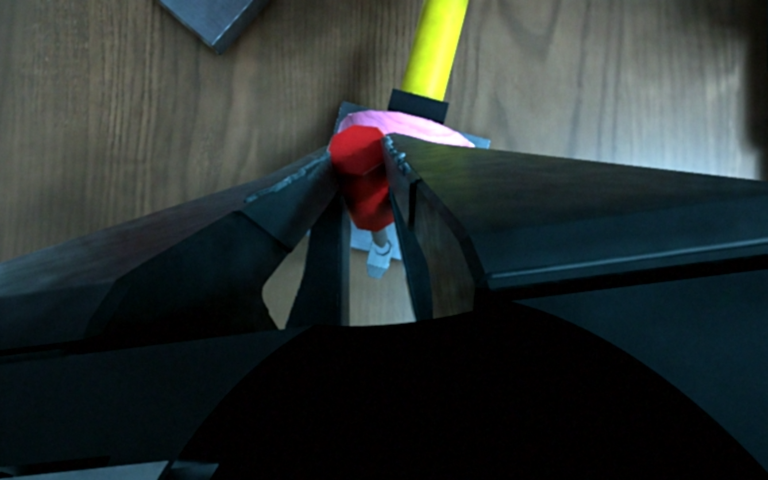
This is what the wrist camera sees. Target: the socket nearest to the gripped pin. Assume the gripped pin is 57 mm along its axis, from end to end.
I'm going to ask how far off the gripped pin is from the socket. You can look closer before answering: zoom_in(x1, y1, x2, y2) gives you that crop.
zoom_in(320, 190, 420, 290)
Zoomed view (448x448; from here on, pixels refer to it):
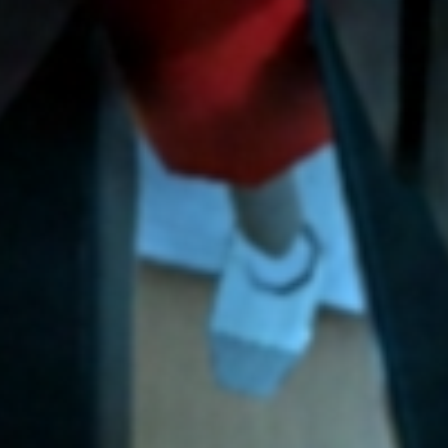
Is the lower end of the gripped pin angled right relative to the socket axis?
yes
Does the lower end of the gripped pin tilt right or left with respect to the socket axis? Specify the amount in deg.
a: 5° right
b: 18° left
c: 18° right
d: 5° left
a
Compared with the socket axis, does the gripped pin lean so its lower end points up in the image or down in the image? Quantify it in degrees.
22° down
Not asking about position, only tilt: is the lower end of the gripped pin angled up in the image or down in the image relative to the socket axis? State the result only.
down
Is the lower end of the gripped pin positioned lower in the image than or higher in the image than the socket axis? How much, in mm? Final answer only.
0.5 mm lower
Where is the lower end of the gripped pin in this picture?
[278, 248]
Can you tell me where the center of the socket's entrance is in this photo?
[277, 252]
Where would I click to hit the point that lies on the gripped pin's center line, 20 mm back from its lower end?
[251, 139]
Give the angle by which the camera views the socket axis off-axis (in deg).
1
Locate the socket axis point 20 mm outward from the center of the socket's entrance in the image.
[276, 247]
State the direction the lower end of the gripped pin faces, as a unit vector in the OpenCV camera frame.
[0.09, 0.41, 0.91]
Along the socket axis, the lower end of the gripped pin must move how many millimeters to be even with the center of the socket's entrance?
Can't tell exactly when looking along the axis: roughly 28 to 45 mm. A look from the side would help.
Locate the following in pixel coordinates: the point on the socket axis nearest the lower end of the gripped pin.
[274, 242]
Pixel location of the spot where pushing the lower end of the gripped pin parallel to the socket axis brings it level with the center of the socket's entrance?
[280, 256]
